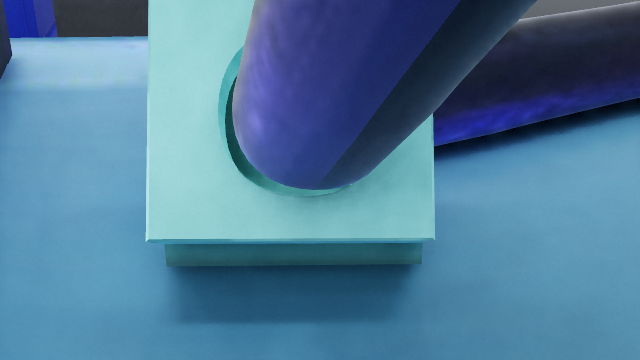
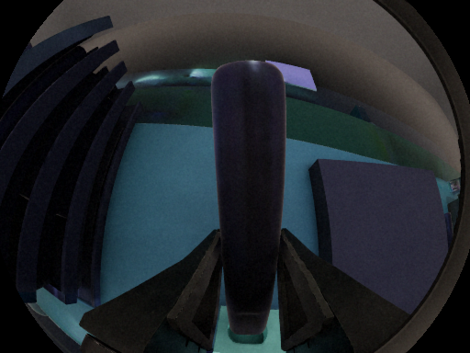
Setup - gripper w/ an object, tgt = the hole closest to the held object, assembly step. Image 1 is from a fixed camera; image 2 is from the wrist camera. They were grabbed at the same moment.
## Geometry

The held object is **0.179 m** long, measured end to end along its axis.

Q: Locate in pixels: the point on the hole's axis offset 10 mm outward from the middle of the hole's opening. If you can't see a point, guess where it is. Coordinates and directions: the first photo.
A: [303, 101]
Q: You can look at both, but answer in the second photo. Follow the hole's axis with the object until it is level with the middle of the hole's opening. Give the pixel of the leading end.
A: [245, 328]
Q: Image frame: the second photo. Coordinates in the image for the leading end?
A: [247, 322]
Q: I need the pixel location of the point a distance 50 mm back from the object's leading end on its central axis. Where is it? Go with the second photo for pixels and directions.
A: [249, 292]
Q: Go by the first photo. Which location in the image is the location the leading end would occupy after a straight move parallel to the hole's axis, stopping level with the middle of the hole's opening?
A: [312, 120]
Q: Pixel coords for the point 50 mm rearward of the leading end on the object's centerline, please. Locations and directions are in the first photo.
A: [362, 23]
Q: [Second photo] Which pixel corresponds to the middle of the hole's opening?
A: [247, 330]
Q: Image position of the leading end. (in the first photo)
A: [312, 111]
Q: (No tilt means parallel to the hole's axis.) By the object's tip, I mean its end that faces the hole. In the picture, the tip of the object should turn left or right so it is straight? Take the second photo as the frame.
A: left
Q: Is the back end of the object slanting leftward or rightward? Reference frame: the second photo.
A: It slants leftward.
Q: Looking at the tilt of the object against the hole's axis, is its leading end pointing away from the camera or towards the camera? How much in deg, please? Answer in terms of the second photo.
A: away, 9°
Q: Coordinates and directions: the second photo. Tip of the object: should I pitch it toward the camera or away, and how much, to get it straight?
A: Toward, 9°
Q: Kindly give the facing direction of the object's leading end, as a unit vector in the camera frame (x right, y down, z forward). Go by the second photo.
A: [0.03, 0.97, 0.25]
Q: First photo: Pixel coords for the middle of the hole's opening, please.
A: [303, 109]
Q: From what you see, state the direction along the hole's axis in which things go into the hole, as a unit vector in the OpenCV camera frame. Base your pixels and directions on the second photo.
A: [-0.13, 0.98, 0.16]
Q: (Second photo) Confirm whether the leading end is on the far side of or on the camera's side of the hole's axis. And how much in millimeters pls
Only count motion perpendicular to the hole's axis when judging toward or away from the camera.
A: far side, 1.8 mm
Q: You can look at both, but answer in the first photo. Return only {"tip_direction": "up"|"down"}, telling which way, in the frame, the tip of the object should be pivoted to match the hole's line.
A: {"tip_direction": "up"}
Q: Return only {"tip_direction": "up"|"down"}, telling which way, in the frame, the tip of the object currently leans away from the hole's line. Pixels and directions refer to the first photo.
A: {"tip_direction": "down"}
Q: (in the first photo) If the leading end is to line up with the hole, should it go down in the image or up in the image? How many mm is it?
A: up, 2.4 mm
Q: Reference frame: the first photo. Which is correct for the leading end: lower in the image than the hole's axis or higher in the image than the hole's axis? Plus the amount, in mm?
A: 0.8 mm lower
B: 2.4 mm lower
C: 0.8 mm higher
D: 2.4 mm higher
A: B
